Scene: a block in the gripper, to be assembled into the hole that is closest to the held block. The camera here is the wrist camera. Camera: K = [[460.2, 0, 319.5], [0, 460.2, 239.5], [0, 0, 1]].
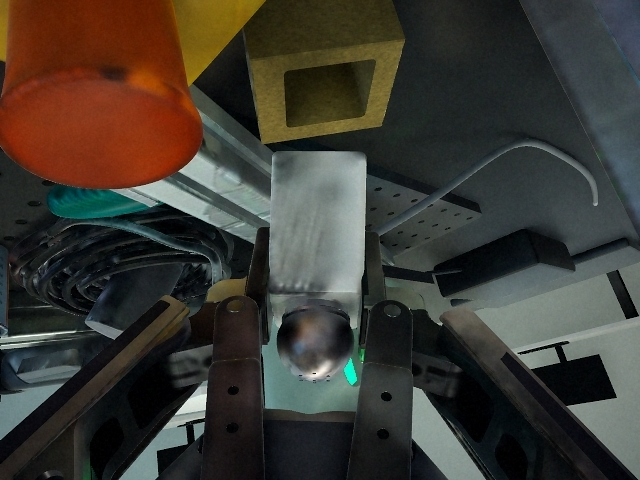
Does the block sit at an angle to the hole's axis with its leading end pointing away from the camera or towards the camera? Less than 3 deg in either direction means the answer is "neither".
away

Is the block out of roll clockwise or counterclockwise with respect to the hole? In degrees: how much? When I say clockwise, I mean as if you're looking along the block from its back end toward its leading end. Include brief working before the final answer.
Across its leading end, its midline runs from [276, 180] to [363, 181]
Matched to the hole, that would run from [276, 179] to [363, 181]
So it's rolled about 2° counterclockwise
Answer: 2 deg counterclockwise

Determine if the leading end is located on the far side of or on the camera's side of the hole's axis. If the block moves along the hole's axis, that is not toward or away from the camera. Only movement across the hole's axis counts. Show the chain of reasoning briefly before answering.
Leading end at [319, 180], hole at [328, 96]
Gap along the axis ≈ 32.5 mm
Pushed straight in, it lands at [304, 113]
Its miss has a component of 11.1 px away from the camera
Scale that way ≈ 1.49 px/mm
Offset = 11.1 / 1.49 = 7.4 mm
Answer: far side

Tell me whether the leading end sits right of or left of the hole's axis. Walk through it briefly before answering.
Leading end at [319, 180], hole at [328, 96]
Gap along the axis ≈ 32.5 mm
Pushed straight in, it lands at [304, 113]
Its miss has a component of 27.4 px left
Scale that way ≈ 2.42 px/mm
Offset = 27.4 / 2.42 = 11.3 mm
Answer: left

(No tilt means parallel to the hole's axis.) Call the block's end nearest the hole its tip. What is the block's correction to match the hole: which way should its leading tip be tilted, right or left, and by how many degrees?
Left, 11 degrees

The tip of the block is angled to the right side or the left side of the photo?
It is angled to the right side.

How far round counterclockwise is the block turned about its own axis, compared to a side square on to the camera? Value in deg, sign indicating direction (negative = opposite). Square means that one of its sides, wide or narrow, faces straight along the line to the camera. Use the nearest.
1
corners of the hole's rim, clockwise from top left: [283, 71], [376, 58], [364, 116], [286, 128]
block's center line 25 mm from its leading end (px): [318, 232]
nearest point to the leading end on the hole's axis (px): [345, 164]
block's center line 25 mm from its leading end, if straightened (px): [332, 238]
